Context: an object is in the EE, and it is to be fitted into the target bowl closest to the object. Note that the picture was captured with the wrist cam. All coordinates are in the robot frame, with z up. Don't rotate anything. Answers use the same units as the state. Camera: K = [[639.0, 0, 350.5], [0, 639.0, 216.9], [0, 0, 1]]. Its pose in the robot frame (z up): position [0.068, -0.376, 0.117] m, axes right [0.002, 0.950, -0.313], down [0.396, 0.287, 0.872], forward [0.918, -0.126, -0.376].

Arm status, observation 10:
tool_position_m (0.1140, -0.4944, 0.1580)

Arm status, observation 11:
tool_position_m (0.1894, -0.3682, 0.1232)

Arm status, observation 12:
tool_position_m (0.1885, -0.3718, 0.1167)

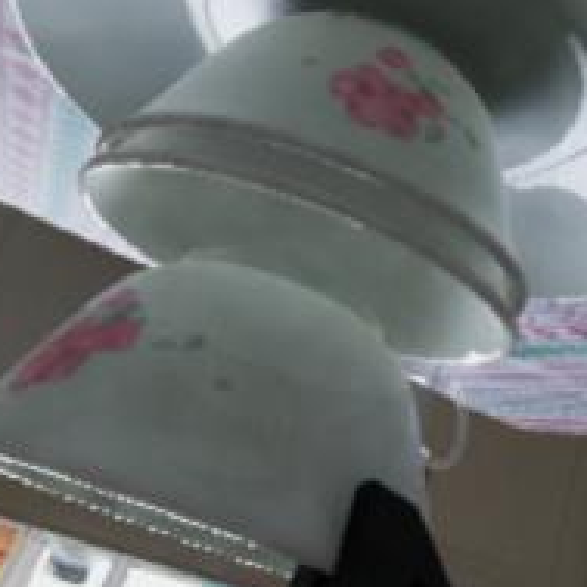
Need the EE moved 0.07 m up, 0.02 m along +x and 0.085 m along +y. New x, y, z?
(0.2085, -0.2868, 0.1867)
